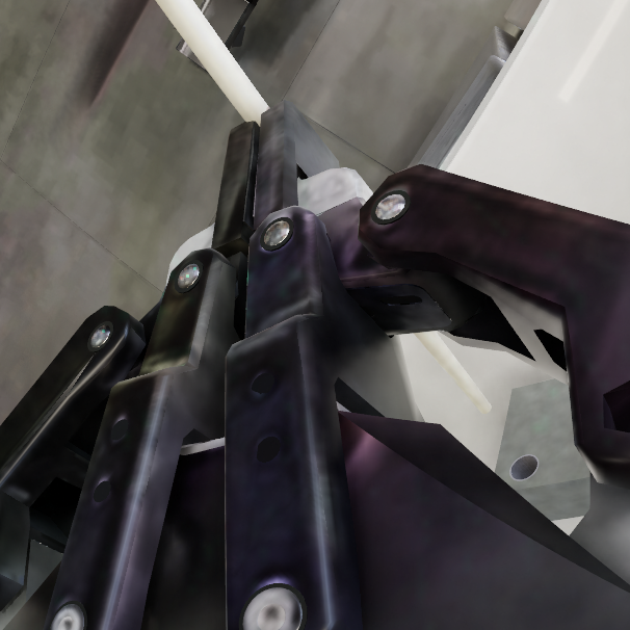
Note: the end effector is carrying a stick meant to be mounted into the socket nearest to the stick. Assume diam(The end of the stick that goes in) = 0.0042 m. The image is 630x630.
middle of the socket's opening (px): (524, 467)
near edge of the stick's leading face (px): (489, 413)
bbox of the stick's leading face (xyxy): [481, 404, 492, 414]
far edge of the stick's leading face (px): (483, 406)
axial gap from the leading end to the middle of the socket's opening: 23.6 mm
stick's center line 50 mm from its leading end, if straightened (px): (397, 299)
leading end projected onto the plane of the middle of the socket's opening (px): (520, 450)
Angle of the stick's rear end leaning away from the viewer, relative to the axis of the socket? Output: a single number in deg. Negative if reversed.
-8
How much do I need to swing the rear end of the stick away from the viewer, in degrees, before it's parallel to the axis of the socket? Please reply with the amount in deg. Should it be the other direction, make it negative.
+8
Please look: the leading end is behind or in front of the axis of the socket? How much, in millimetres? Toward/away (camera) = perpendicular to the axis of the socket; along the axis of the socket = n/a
behind, 7.1 mm
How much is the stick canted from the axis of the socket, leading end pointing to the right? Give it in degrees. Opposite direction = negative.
0
